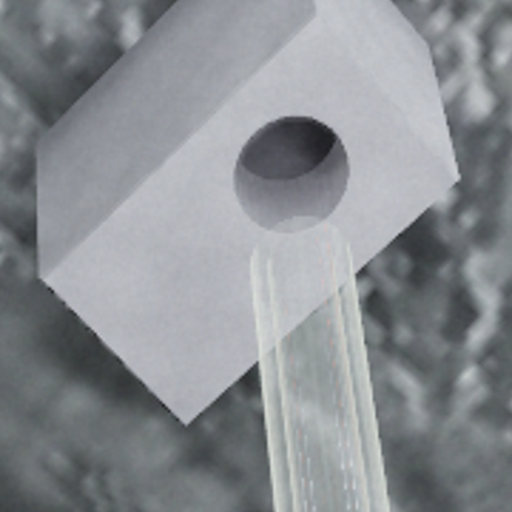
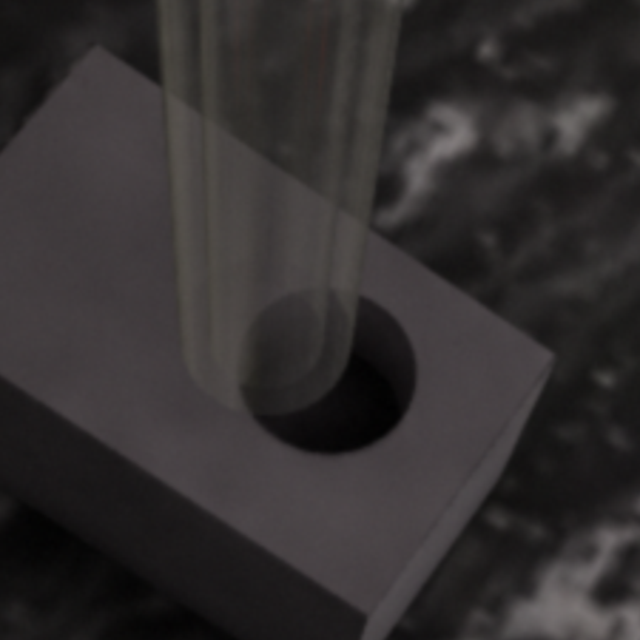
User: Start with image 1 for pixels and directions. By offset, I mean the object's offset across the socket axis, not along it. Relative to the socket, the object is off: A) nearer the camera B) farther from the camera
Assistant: B
